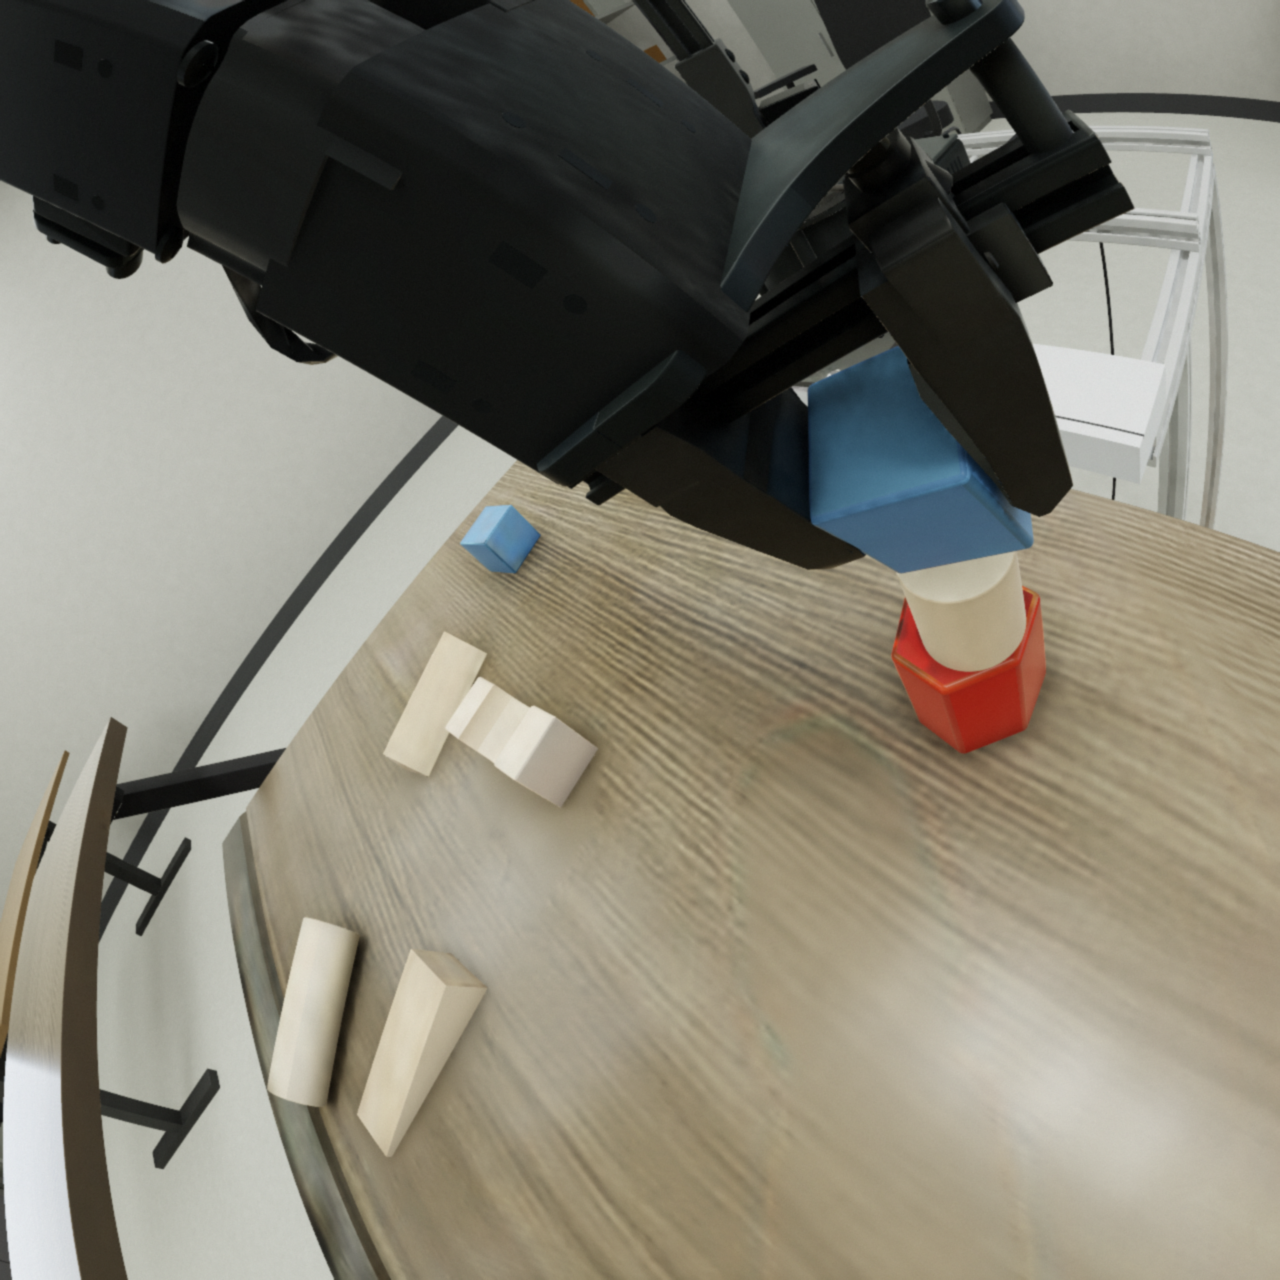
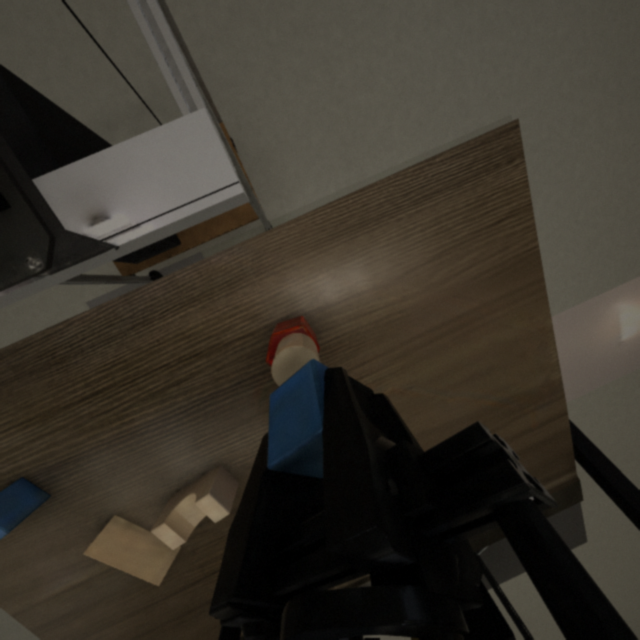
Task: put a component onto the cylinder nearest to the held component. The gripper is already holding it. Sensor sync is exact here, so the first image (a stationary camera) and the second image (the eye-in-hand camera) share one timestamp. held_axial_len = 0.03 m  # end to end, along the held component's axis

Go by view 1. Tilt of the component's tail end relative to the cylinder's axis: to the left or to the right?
Left
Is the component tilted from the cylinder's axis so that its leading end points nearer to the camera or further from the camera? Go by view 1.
Further
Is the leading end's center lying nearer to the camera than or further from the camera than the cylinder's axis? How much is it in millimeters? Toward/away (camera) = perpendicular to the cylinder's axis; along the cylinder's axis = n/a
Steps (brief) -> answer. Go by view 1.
View 1: leading end at [958, 494], cylinder at [953, 549]
View 2: leading end at [312, 387], cylinder at [296, 370]
Let g be the gap along the axis, d the offset away from view 1's camera, and s the offset to the right in view 1
s ≈ 4.3 mm
In view 1 it looks 9.9 mm out along the axis: 0.67 g + 0.74 d - 0.02 s = 9.9
In view 2 it looks 7.6 mm across the axis (right is positive): -0.9 d + 0.43 s = 7.6
Solving: g = 22.0 mm, d = -6.4 mm
=> Nearer, 6.4 mm
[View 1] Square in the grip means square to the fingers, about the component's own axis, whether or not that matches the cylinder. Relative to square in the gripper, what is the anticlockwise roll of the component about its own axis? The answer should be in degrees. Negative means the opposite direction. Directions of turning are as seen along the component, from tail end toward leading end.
-6
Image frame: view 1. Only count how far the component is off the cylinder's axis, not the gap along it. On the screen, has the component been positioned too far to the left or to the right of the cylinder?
It has been positioned too far to the right.
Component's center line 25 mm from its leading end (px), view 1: [892, 436]
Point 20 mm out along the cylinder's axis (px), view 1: [933, 485]
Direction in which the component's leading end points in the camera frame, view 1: [0.79, 0.21, 0.58]
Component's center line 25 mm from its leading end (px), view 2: [322, 444]
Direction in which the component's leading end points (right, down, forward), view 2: [-0.17, -0.57, 0.81]
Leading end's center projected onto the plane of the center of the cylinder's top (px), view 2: [310, 368]
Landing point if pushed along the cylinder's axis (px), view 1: [977, 566]
